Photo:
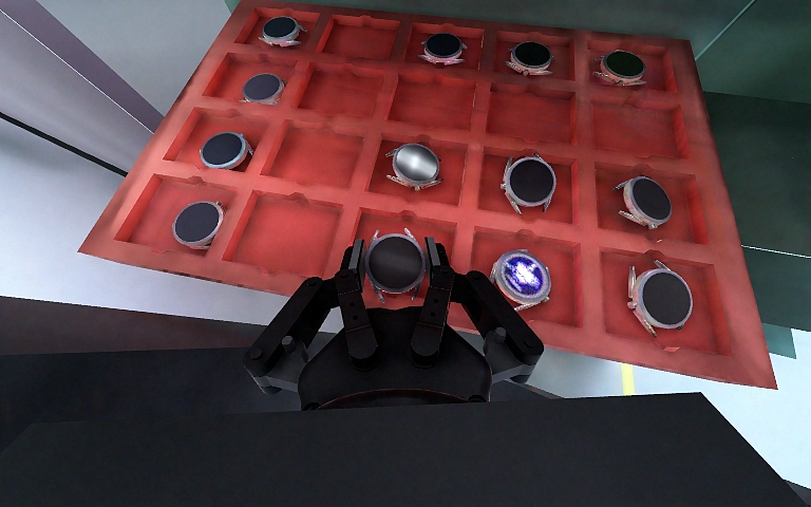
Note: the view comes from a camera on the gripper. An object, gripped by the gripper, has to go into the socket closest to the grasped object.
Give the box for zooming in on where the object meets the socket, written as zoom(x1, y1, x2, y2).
zoom(290, 140, 540, 390)
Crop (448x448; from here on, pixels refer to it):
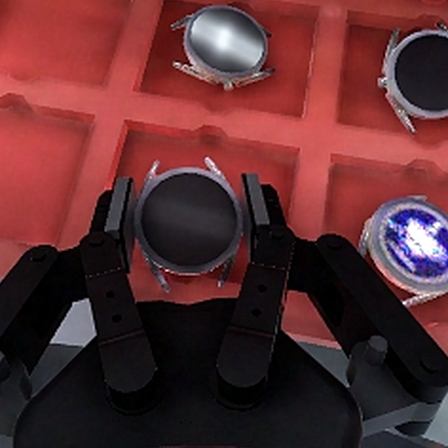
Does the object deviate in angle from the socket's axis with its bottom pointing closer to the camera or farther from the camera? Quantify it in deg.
Farther, 6 degrees
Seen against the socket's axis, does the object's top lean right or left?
Right
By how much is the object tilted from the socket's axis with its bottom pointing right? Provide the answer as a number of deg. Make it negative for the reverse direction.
-6
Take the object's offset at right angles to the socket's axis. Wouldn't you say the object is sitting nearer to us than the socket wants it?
Yes
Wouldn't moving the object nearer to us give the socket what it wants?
No
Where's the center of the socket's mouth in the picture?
x=196, y=199
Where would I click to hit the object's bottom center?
x=187, y=223
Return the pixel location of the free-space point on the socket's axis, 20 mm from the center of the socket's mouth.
x=194, y=184
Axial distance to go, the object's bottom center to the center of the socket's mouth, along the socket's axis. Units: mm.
Unclear from this far: about 0 to 18 mm. A closer look would help.
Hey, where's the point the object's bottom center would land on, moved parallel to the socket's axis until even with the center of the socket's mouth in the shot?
x=189, y=232
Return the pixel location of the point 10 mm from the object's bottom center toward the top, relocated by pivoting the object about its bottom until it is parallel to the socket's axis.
x=186, y=216
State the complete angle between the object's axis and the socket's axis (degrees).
9 degrees
